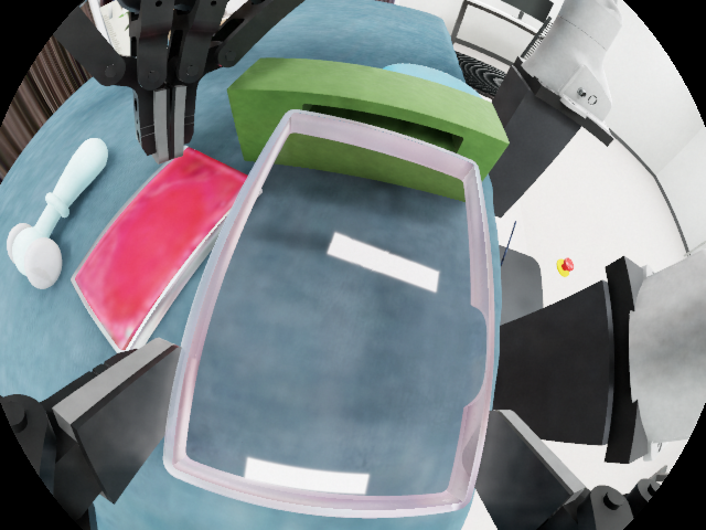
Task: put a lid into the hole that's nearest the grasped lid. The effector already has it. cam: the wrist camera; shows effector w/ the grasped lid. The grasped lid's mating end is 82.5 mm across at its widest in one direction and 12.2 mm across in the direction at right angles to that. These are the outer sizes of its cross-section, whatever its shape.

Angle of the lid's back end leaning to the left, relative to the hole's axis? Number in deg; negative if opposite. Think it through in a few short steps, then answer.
Leading end at (384, 139)
50 mm back along its center line: (368, 242)
If it were straight, that would be at (371, 242)
The difference has a component of 3.2 px to the left
At about 3.36 px/mm, that's 3.2 / 3.36 = 1.0 mm
Its back end leans asin(1.0 / 50) = 1° that way, so its leading end points to the right
Answer: 1
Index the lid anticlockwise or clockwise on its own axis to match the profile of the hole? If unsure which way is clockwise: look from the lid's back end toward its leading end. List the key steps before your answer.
Across its leading end, its midline runs from (290, 118) to (470, 169)
Matched to the hole, that would run from (290, 123) to (473, 165)
So it's rolled about 4° clockwise
Answer: Anticlockwise
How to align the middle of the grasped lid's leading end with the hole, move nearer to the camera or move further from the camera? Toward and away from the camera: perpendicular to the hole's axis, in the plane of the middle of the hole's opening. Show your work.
Leading end at (384, 139), hole at (383, 126)
Gap along the axis ≈ 24.6 mm
Pushed straight in, it lands at (387, 110)
Its miss has a component of 16.3 px nearer to the camera
Scale that way ≈ 1.64 px/mm
Offset = 16.3 / 1.64 = 9.9 mm
Answer: Further
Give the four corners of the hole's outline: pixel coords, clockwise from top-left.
(302, 103), (464, 137), (455, 155), (302, 123)
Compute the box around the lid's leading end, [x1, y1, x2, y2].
[290, 106, 476, 177]
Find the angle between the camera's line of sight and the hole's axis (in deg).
34
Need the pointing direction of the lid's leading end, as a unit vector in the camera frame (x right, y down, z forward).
[0.17, -0.89, 0.41]
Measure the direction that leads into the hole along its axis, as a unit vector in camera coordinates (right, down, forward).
[0.15, -0.90, 0.42]
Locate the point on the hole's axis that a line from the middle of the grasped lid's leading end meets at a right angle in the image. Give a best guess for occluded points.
(379, 156)
